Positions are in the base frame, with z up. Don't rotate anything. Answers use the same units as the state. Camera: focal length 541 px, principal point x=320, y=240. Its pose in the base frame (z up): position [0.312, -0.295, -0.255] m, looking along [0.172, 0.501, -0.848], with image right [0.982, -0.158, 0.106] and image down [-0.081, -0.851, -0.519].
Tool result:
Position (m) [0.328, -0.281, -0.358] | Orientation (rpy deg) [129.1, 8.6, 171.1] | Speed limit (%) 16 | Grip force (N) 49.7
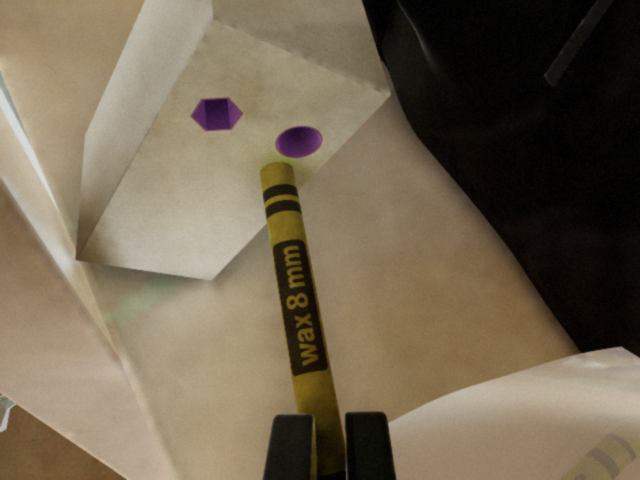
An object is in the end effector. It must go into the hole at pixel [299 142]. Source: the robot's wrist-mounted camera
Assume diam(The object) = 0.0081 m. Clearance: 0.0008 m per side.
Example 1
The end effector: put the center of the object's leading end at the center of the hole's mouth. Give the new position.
[0.333, -0.280, -0.350]
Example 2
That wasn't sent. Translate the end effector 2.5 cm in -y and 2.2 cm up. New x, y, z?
[0.328, -0.306, -0.336]
